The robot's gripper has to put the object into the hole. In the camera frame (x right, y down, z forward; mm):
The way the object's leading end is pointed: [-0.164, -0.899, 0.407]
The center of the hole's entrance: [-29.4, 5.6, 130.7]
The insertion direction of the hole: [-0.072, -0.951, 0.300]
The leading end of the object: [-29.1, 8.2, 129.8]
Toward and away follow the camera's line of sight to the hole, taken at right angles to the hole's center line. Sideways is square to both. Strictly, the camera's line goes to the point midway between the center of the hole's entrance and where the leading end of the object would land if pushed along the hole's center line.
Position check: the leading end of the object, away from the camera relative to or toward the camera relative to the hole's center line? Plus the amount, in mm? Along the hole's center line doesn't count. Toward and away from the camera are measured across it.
0 mm
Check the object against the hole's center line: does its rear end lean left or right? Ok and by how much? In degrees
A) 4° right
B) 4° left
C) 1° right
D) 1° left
A
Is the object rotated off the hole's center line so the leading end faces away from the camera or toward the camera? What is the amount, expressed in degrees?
8° away
